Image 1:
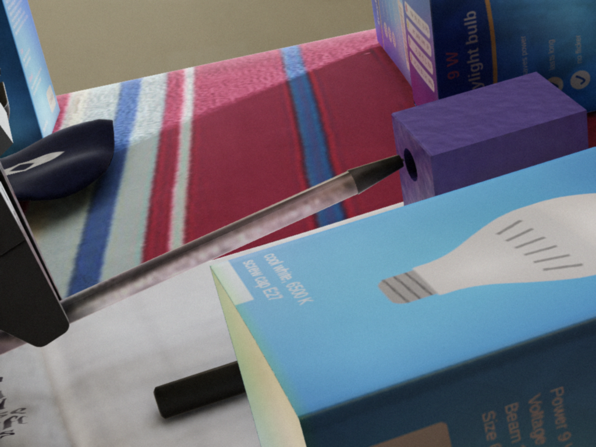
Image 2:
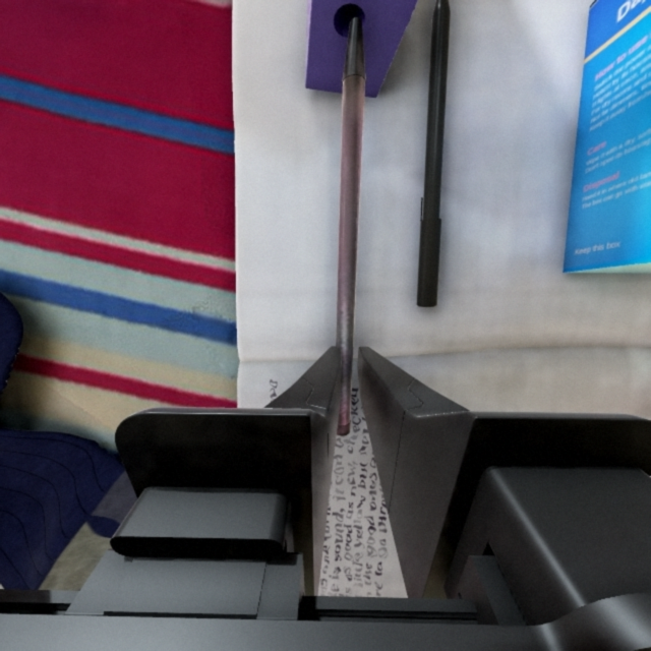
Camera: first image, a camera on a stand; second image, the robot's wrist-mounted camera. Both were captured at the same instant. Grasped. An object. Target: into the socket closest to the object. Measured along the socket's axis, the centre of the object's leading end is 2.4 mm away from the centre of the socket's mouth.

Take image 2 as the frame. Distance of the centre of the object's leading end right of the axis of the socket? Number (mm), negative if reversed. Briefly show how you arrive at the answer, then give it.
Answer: Leading end at (356, 19), socket at (349, 21)
Gap along the axis ≈ 2.4 mm
Pushed straight in, it lands at (356, 10)
Its miss has a component of 6.9 px right
Scale that way ≈ 3.11 px/mm
Offset = 6.9 / 3.11 = 2.2 mm
Answer: +2.2

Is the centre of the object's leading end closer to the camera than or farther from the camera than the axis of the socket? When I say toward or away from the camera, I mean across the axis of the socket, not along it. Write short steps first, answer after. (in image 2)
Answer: Image 2: leading end at (356, 19), socket at (349, 21)
Image 1: leading end at (403, 159), socket at (410, 165)
Let g be the gap along the axis, d the offset away from image 2's camera, and s the offset to the right in image 2
s ≈ 2.2 mm
In image 2 it looks -0.5 mm out along the axis: 0.72 g + 0.7 d - 0.01 s = -0.5
In image 1 it looks -2.2 mm across the axis (down is positive): 0.95 d + 0.32 s = -2.2
Solving: g = 2.3 mm, d = -3.1 mm
Answer: Closer

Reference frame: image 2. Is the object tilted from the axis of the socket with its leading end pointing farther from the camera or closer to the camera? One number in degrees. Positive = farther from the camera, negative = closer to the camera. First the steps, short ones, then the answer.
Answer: Leading end at (356, 19)
50 mm back along its center line: (350, 191)
If it were straight, that would be at (350, 183)
The difference has a component of 8.9 px farther from the camera
At about 1.25 px/mm, that's 8.9 / 1.25 = 7.1 mm
Its back end leans asin(7.1 / 50) = 8° that way, so its leading end points closer to the camera
Answer: -8
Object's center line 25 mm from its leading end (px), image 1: (328, 193)
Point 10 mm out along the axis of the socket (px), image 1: (379, 174)
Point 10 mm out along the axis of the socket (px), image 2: (348, 54)
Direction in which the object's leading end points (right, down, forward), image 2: [0.02, -0.97, -0.23]
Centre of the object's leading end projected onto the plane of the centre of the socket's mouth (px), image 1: (411, 157)
